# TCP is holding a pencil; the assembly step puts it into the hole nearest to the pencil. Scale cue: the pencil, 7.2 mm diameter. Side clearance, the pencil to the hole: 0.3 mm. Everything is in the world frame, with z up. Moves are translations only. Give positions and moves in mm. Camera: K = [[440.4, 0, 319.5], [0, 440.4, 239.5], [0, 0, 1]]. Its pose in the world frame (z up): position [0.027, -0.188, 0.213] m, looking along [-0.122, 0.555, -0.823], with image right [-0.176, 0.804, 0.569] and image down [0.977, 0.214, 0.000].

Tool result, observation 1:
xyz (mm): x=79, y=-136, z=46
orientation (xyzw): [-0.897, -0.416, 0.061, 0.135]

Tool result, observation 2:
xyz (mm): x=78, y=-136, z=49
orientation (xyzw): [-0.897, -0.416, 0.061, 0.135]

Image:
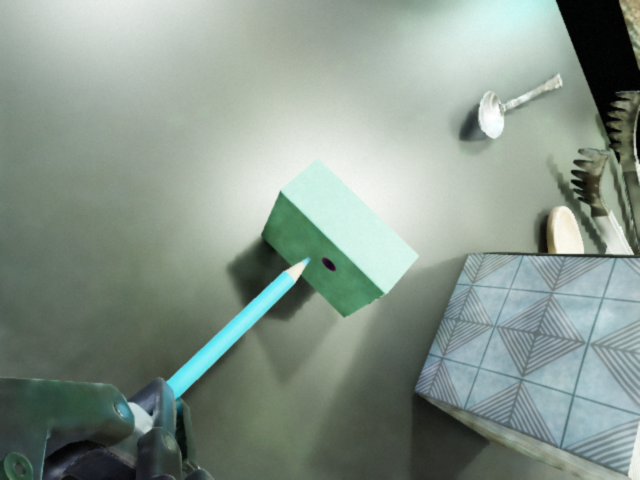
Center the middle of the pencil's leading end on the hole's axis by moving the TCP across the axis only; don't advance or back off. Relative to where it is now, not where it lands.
x=5, y=7, z=2
